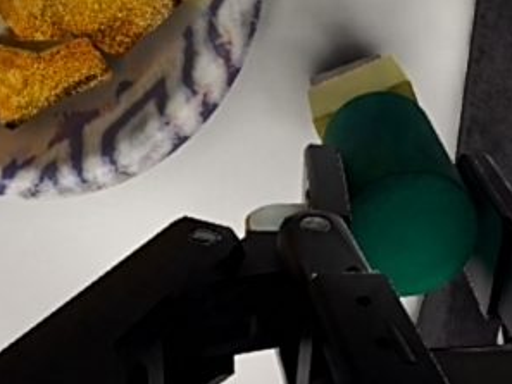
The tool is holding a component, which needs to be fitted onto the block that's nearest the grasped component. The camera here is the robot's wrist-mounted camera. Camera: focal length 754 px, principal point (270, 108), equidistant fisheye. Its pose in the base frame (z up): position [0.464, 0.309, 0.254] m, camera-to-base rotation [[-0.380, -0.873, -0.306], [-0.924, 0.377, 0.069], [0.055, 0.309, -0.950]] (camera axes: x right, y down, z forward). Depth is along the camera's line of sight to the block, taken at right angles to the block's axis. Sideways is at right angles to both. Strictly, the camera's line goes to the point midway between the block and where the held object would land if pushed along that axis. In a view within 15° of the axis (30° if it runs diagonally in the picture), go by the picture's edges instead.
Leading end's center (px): (378, 143)
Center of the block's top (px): (379, 144)
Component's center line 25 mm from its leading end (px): (390, 181)
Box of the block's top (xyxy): [311, 78, 442, 207]
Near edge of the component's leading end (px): (352, 95)
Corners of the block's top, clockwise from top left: (311, 118), (410, 78), (442, 168), (348, 207)
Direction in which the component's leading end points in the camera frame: [0.01, -0.33, 0.94]
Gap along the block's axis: 7.0 mm
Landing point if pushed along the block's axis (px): (373, 134)
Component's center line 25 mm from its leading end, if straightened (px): (397, 179)

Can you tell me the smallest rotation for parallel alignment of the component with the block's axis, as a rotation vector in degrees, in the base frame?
[4, 0, 0]

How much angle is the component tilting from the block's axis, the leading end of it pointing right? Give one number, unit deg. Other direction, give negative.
+4

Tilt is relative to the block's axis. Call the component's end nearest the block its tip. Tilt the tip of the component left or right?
Left

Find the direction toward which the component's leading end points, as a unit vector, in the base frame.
[-0.01, -0.07, -1.00]

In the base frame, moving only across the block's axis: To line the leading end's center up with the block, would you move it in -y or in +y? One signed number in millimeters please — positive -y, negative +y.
+0.4

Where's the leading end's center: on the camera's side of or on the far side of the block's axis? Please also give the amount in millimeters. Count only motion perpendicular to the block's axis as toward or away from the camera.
3.6 mm to the camera's side

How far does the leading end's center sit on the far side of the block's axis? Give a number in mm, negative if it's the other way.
-3.6
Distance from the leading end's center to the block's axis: 3.6 mm
